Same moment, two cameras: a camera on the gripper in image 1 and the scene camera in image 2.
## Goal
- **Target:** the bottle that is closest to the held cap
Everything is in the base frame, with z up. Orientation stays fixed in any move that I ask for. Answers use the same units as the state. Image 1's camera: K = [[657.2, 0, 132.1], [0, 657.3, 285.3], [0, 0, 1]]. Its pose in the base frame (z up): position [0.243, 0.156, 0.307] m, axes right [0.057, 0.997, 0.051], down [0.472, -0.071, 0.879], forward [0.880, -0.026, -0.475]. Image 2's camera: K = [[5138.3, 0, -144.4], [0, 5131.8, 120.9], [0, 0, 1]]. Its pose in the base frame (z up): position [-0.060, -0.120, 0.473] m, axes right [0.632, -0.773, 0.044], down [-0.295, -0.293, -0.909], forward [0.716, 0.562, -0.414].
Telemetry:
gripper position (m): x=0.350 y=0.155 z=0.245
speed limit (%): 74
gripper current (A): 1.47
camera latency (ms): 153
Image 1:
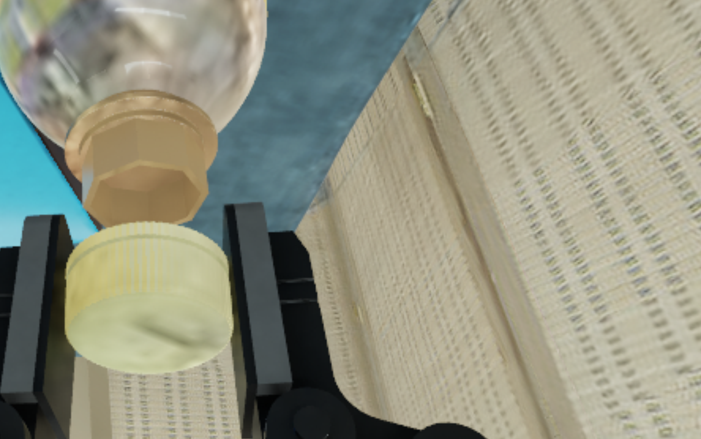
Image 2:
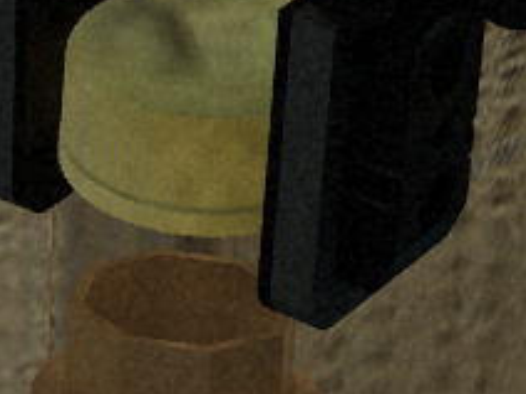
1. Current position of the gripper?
x=0.350 y=0.155 z=0.245
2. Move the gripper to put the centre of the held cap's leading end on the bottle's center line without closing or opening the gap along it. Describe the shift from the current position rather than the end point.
x=-0.001 y=0.001 z=0.000
